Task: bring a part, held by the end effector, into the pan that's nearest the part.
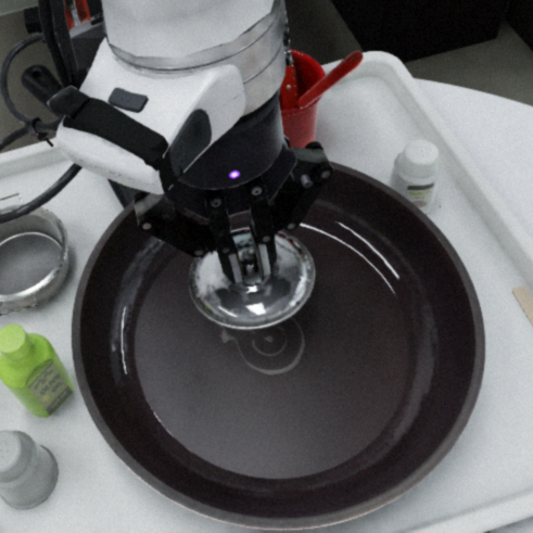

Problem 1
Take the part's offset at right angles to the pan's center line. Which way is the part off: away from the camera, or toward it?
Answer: away
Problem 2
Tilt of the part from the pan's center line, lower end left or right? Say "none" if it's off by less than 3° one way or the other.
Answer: right
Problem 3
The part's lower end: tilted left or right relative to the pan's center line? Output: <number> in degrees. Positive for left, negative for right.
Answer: -7
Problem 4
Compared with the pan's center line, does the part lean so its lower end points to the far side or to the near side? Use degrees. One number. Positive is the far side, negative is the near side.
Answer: -7
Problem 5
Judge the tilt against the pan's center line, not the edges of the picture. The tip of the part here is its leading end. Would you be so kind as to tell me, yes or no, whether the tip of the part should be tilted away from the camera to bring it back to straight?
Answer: Yes
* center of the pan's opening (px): (267, 306)
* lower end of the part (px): (250, 276)
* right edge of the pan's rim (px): (472, 310)
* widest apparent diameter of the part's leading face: 127 px
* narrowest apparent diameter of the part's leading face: 102 px
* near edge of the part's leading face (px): (249, 331)
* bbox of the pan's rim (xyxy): [81, 157, 474, 517]
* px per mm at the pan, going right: 1.3
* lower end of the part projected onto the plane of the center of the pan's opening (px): (251, 295)
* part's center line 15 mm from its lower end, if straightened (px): (250, 265)
